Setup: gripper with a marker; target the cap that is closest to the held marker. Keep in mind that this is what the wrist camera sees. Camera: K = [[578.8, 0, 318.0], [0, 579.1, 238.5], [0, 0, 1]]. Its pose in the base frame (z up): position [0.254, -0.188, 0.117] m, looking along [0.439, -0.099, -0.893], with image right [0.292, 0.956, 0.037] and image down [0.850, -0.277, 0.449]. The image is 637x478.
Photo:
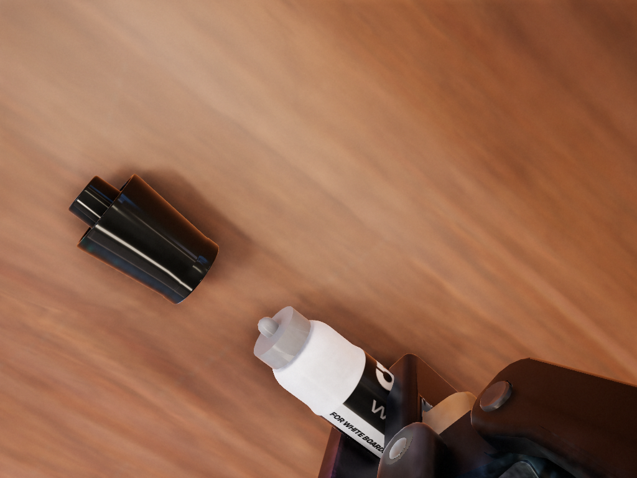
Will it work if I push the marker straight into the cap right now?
No. Tilt the marker's tail end 3° away from the viewer, pivoting on its leading end. Shift the marker 6.6 mm away from the viewer. Then slide it straight in.
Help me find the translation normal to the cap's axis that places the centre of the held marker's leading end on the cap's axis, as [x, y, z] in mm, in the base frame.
[1.6, -2.8, -5.8]
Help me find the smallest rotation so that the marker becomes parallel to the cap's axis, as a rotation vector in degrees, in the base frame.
[-2, 3, 0]
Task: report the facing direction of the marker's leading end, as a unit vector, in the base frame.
[-0.86, -0.50, -0.06]
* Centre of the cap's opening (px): (196, 274)
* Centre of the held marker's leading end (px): (259, 320)
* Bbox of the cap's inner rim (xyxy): [175, 248, 217, 302]
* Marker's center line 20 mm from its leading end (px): (328, 372)
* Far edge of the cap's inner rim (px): (190, 270)
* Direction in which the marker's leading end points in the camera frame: [-0.73, -0.62, -0.28]
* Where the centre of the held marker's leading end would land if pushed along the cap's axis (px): (202, 278)
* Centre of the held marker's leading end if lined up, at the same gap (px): (251, 314)
